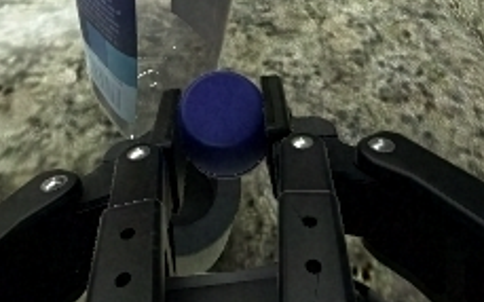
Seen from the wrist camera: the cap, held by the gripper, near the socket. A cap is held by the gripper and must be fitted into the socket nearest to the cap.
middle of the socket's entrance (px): [178, 182]
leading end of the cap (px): [227, 135]
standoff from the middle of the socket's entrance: 36.4 mm
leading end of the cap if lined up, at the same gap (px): [184, 134]
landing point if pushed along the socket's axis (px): [215, 181]
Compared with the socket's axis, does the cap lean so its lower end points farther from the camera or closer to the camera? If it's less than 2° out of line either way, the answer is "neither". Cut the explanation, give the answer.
farther
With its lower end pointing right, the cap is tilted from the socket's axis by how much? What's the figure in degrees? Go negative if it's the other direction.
9
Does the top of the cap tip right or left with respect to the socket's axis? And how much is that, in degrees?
left, 9°
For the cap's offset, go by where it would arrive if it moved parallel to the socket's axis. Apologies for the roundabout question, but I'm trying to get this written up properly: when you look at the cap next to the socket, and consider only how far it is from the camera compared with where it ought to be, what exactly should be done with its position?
Move it closer to the camera
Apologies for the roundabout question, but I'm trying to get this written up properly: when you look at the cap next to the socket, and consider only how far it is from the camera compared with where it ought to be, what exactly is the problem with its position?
It's too far from the camera
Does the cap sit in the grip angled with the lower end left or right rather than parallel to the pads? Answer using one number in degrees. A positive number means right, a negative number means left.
-2
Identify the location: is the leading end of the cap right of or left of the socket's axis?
right
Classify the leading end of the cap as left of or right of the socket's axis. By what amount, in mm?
right, 14.8 mm
